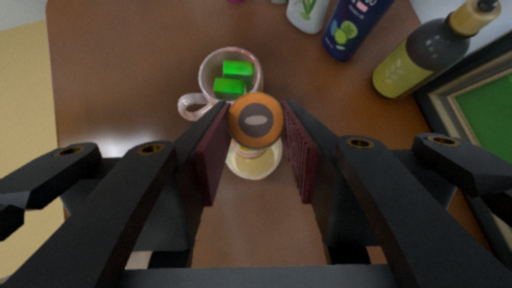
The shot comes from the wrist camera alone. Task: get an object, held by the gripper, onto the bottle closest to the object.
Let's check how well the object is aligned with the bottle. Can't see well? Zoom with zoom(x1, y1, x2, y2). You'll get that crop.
zoom(190, 70, 310, 190)
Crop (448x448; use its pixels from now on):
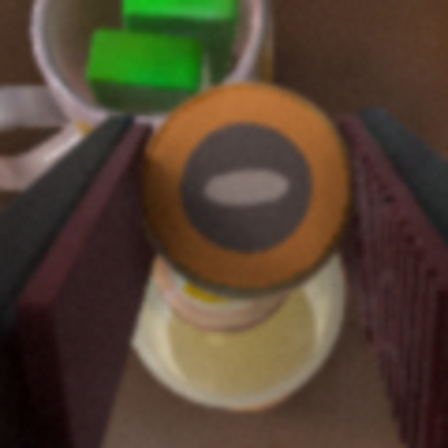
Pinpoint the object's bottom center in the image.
[247, 203]
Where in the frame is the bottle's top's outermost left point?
[152, 256]
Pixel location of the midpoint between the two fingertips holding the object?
[246, 182]
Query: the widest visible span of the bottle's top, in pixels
143 px
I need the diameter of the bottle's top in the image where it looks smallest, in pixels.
136 px
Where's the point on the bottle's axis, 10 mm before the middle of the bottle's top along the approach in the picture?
[221, 246]
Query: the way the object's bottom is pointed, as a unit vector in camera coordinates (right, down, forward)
[0.01, 0.06, 1.00]
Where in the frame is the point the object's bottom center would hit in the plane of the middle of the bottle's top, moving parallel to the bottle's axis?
[252, 267]
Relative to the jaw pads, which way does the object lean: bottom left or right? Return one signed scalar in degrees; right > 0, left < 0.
0
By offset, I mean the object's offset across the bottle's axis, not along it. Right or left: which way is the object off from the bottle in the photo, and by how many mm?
Right, 6.8 mm
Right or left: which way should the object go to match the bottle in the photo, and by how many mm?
Left, 6.8 mm
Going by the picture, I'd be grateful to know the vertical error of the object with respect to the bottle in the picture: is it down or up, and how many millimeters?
Down, 2.7 mm
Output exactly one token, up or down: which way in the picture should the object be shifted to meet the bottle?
up
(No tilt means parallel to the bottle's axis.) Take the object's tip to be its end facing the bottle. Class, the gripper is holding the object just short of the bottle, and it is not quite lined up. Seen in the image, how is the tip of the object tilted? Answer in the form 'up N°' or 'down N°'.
up 7°
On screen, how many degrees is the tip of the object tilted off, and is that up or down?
7°, up
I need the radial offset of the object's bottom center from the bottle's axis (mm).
7.3 mm
